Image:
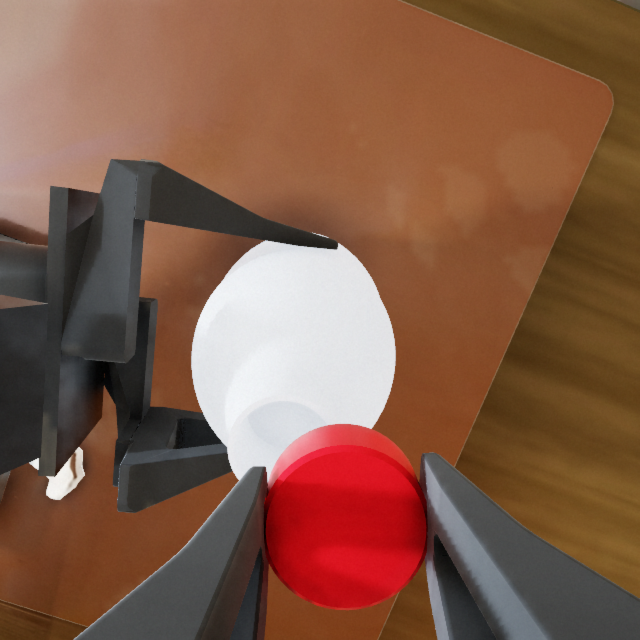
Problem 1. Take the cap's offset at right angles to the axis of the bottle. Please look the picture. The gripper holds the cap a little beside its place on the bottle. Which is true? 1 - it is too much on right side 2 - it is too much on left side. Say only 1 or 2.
1
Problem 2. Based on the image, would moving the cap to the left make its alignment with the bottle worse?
No
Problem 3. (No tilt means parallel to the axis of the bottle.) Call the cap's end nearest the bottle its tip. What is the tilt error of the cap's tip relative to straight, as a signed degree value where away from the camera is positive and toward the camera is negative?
+5.0°
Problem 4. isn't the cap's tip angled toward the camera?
no
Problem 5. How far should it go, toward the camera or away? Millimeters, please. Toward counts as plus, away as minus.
+6.6 mm
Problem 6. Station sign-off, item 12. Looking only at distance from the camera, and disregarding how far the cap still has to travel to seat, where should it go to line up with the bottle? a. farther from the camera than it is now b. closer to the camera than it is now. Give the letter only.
b
